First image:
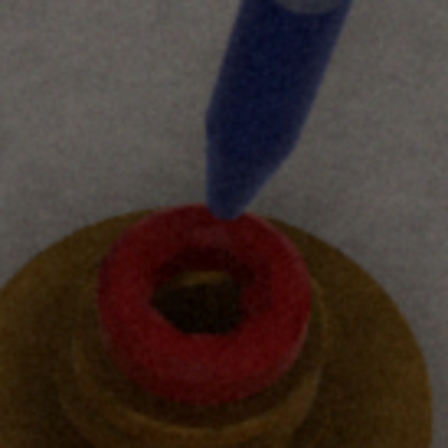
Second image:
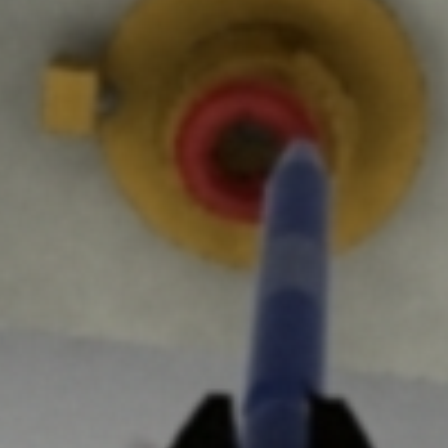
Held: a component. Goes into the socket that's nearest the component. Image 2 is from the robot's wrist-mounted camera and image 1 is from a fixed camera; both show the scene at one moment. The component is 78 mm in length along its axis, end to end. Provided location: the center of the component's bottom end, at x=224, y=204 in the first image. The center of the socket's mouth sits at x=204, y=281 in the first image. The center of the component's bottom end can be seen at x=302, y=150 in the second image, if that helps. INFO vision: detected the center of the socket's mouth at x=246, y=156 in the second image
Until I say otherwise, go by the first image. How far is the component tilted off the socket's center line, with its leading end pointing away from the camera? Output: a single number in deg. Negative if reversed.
0.5
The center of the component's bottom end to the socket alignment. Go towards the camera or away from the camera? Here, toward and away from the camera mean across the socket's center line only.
Towards
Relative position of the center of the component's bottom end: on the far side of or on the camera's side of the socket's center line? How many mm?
7.0 mm to the far side
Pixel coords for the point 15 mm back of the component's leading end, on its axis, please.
x=263, y=93
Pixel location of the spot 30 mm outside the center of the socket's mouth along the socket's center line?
x=219, y=36
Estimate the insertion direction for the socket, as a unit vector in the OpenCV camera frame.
[-0.03, 0.51, 0.86]
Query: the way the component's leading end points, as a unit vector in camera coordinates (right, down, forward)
[-0.18, 0.48, 0.86]
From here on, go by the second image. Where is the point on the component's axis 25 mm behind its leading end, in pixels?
x=295, y=246
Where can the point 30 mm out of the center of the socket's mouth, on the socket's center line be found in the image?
x=215, y=235
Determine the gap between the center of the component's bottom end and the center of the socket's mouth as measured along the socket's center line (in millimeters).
1.4
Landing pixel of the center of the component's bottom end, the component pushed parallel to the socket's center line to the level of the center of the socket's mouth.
x=303, y=147
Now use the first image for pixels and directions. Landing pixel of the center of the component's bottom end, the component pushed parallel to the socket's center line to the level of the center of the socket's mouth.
x=224, y=214
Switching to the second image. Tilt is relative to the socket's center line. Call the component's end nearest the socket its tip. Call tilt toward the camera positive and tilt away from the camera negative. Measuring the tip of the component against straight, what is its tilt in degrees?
+7.5°
